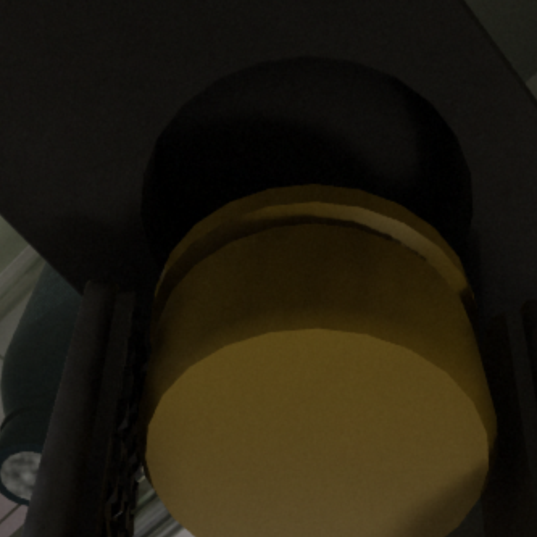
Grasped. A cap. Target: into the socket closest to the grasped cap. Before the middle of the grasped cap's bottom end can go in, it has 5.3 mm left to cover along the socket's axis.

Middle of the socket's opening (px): [306, 212]
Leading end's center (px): [312, 320]
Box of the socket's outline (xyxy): [140, 55, 473, 349]
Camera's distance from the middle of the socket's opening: 12.4 cm
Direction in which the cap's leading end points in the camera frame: [0.05, -0.42, 0.91]
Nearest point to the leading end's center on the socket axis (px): [307, 231]
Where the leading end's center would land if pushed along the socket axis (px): [311, 298]
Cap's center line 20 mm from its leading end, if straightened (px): [318, 421]
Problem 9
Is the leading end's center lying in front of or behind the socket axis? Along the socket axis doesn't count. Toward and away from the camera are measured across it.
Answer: Behind
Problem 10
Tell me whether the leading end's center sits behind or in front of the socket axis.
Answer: Behind
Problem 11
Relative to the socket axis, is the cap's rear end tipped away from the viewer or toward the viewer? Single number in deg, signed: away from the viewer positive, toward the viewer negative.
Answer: 4
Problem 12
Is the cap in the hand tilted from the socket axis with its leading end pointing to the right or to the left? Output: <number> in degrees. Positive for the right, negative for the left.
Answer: 2
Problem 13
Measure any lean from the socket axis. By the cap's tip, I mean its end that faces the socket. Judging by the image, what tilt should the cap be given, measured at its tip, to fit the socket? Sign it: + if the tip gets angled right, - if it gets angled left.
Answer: -2°
